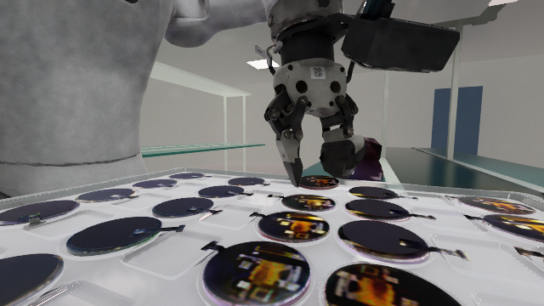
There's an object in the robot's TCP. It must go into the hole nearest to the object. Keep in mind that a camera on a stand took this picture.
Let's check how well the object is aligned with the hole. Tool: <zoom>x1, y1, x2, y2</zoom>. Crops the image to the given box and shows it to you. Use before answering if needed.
<zoom>260, 130, 360, 230</zoom>
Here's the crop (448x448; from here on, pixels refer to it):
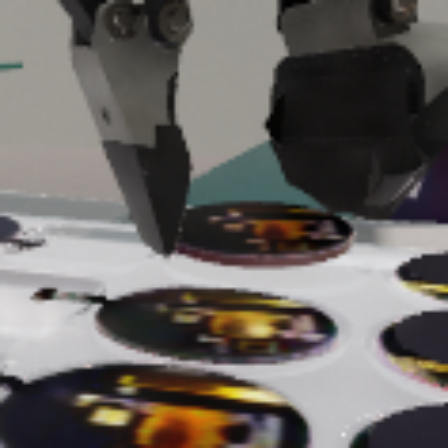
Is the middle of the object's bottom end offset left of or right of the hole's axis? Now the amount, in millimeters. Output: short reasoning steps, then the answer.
Leading end at (256, 238), hole at (264, 259)
Gap along the axis ≈ 4.2 mm
Pushed straight in, it lands at (255, 255)
Its miss has a component of 8.5 px left
Scale that way ≈ 4.23 px/mm
Offset = 8.5 / 4.23 = 2.0 mm
Answer: 2.0 mm left
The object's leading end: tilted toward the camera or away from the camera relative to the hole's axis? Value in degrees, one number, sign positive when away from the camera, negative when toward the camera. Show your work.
If it were straight, the object would be seen about 78° from end-on
It's seen about 73° from end-on
Its back end leans 78 - 73 = 5° toward the camera, so its leading end points away from the camera
Answer: 5
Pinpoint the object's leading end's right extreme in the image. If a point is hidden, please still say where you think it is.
(354, 240)
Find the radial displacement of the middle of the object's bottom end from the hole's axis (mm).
4.3
